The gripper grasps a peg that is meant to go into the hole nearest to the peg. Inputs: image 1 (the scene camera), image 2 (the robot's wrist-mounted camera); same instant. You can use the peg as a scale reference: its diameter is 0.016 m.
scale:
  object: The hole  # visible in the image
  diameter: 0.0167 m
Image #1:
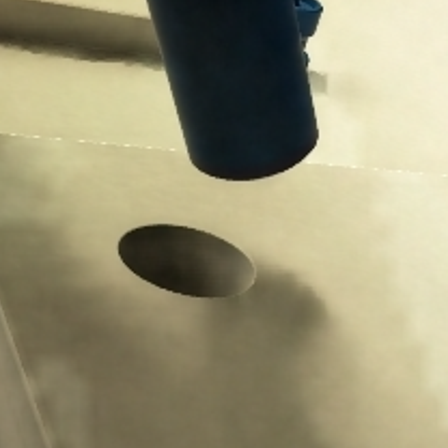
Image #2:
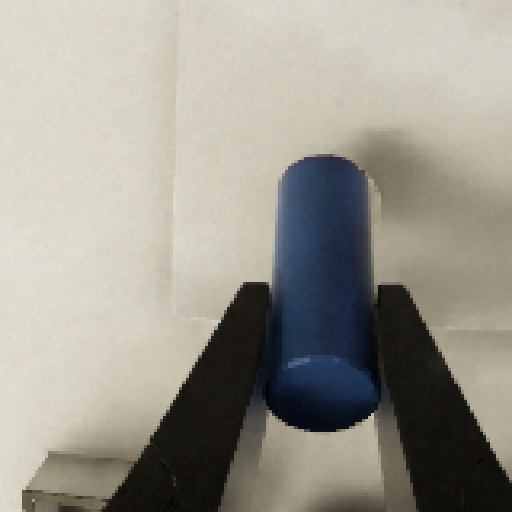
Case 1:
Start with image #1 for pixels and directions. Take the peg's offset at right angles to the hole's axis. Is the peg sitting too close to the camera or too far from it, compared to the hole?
Too far
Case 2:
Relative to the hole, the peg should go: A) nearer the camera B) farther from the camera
A
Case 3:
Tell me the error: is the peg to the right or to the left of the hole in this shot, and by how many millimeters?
To the right, 4 millimeters
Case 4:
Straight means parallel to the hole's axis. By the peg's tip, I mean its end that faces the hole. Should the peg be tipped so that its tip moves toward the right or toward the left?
Its tip should move toward the left.
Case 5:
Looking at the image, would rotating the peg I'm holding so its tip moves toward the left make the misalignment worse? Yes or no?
No
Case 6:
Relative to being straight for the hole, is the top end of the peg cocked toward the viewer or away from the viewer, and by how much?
Toward the viewer, 14°
